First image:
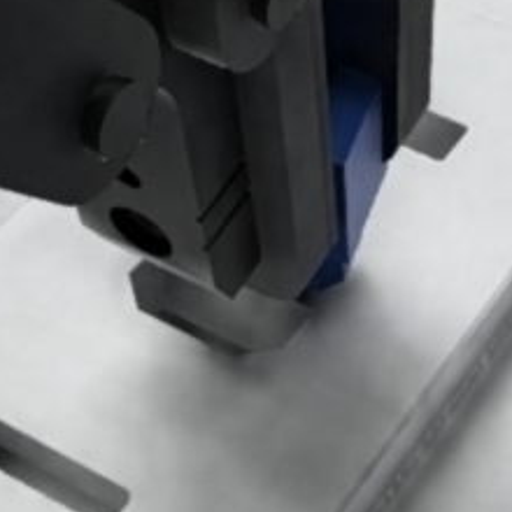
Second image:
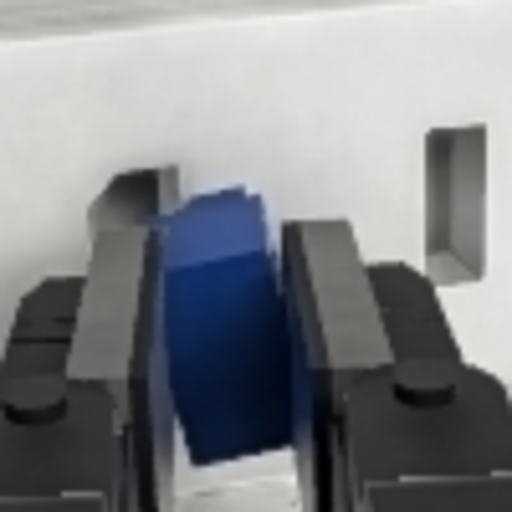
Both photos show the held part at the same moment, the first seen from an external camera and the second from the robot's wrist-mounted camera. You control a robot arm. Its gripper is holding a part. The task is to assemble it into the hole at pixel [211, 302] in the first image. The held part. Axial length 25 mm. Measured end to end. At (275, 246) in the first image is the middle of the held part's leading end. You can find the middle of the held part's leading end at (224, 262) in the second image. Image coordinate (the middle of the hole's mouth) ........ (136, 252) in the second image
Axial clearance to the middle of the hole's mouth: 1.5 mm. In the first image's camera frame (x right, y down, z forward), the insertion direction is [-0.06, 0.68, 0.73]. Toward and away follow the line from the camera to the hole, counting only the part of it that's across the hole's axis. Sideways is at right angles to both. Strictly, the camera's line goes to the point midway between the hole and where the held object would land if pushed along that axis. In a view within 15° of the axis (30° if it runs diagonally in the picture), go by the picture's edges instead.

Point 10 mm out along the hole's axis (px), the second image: (155, 287)
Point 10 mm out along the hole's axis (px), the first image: (214, 231)
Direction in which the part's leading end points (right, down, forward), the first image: [0.07, 0.52, 0.85]
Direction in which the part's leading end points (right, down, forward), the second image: [-0.05, -0.27, 0.96]
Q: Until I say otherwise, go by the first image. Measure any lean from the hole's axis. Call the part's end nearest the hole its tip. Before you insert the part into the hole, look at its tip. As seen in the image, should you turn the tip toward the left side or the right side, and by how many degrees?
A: The left side, 7 degrees
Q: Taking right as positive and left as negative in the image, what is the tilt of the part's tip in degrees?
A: 7°
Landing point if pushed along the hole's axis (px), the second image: (221, 257)
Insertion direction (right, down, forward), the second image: [-0.28, -0.26, 0.92]
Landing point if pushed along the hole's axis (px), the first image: (274, 256)
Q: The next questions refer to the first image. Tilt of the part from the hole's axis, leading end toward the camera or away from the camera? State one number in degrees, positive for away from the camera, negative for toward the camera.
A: 12
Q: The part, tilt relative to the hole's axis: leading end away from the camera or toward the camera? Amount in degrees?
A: 12 degrees away
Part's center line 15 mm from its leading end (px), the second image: (226, 317)
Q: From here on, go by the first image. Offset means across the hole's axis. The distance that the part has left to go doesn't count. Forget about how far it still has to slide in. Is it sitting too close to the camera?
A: No
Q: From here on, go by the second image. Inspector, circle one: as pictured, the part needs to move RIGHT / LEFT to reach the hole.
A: Left
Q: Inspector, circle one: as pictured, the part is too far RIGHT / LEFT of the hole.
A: Right
